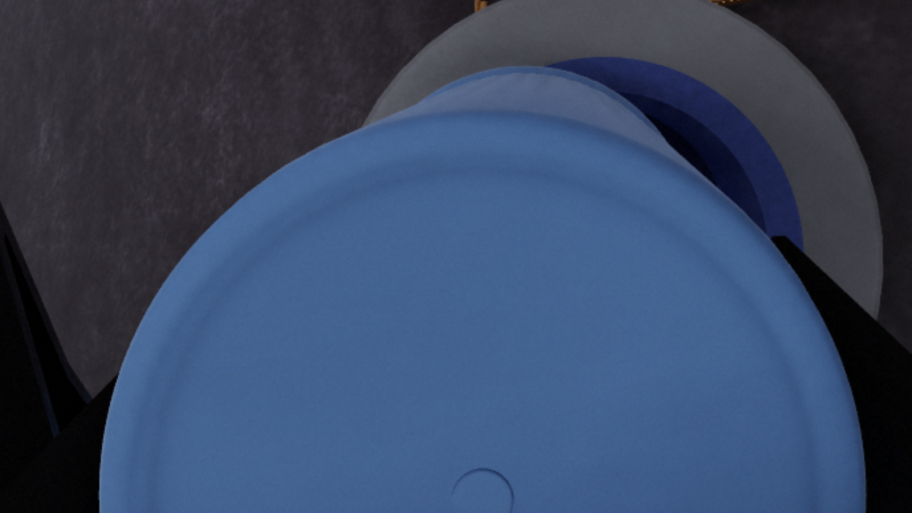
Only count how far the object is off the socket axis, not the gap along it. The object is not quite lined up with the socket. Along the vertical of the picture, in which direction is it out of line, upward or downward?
Upward

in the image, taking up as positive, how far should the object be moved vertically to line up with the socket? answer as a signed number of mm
-5.7 mm

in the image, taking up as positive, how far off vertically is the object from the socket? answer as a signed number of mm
+5.7 mm

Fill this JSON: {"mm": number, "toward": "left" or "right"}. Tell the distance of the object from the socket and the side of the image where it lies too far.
{"mm": 19.7, "toward": "left"}

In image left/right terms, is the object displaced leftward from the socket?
Yes

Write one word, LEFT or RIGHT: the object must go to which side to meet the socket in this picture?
RIGHT

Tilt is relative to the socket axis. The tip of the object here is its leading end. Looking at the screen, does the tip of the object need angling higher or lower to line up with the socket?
Lower

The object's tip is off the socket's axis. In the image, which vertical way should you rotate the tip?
Down
